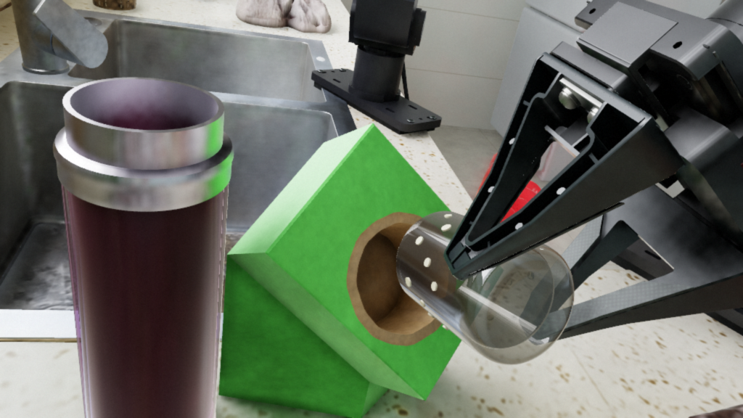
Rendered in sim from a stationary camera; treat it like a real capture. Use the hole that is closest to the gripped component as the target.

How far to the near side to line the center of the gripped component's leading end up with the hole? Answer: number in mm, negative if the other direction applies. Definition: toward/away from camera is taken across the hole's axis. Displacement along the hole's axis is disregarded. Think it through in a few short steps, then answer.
Leading end at [437, 256], hole at [405, 278]
Gap along the axis ≈ 10.5 mm
Pushed straight in, it lands at [423, 257]
Its miss has a component of 18.2 px to the far side
Scale that way ≈ 1.78 px/mm
Offset = 18.2 / 1.78 = 10.2 mm
So: 10.2

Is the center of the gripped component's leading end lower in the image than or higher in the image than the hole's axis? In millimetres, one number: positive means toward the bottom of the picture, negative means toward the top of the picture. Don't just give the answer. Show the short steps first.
Leading end at [437, 256], hole at [405, 278]
Gap along the axis ≈ 10.5 mm
Pushed straight in, it lands at [423, 257]
Its miss has a component of 21.2 px toward the top of the picture
Scale that way ≈ 2.19 px/mm
Offset = 21.2 / 2.19 = 9.7 mm
So: -9.7

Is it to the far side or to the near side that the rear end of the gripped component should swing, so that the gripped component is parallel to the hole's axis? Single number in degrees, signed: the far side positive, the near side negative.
5
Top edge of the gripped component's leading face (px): [444, 210]
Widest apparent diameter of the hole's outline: 112 px
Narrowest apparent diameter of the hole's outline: 91 px
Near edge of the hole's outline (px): [356, 278]
